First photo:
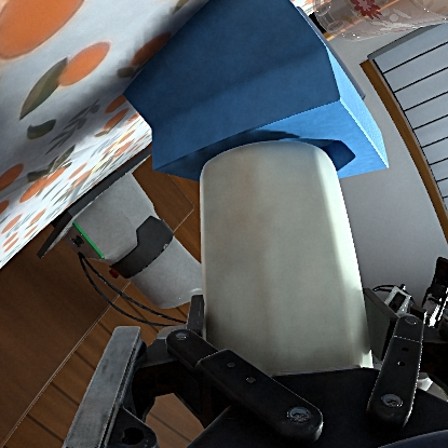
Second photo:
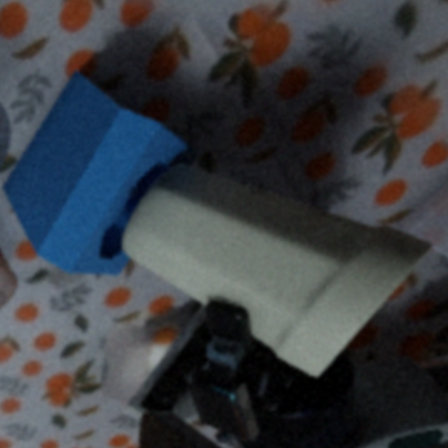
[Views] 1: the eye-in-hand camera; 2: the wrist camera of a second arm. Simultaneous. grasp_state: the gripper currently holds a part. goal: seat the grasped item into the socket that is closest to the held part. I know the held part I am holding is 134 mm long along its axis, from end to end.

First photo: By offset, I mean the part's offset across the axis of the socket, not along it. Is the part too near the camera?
Yes

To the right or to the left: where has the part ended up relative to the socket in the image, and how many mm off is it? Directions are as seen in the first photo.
To the left, 13.6 mm

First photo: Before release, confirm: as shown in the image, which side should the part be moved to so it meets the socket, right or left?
Right
